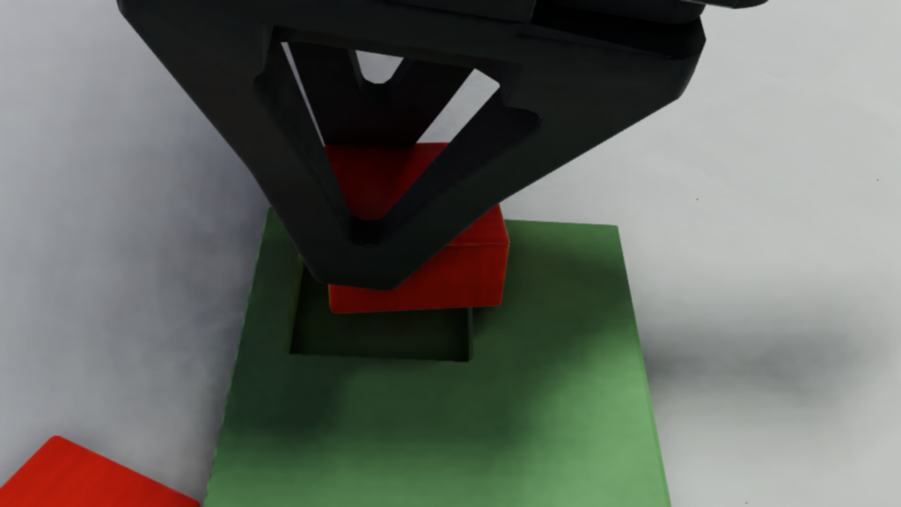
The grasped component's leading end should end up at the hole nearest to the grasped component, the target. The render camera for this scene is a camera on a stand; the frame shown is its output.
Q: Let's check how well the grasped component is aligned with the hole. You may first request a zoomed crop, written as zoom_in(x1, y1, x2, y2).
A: zoom_in(190, 130, 560, 500)
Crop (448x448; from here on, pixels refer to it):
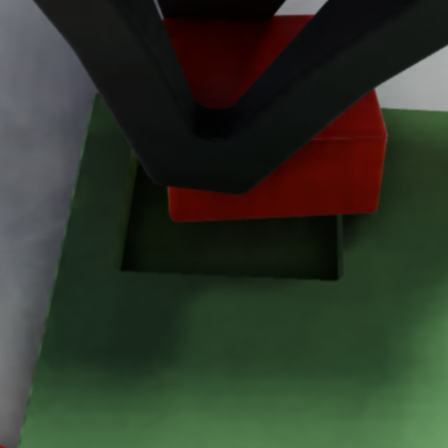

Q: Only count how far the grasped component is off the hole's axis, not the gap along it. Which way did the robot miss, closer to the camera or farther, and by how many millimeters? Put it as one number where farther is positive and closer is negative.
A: +6.5 mm

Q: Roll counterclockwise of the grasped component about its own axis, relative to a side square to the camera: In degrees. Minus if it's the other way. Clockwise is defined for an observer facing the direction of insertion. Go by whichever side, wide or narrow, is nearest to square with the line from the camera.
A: 8

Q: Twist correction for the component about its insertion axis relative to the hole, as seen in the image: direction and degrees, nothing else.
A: clockwise 8°

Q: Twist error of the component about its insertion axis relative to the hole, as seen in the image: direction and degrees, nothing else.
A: counterclockwise 8°

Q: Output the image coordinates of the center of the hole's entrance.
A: (233, 195)

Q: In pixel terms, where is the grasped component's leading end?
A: (264, 150)

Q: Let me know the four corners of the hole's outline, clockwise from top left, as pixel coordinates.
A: (136, 120), (340, 131), (343, 281), (111, 270)

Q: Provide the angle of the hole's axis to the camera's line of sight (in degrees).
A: 46

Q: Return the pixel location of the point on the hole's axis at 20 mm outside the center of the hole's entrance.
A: (236, 97)

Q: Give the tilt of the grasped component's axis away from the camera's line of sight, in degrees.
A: 49

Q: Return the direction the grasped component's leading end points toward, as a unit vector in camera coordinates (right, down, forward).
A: [-0.06, 0.75, 0.66]

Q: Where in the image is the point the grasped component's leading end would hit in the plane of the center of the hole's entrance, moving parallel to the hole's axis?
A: (263, 169)

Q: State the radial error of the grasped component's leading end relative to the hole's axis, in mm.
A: 8.0
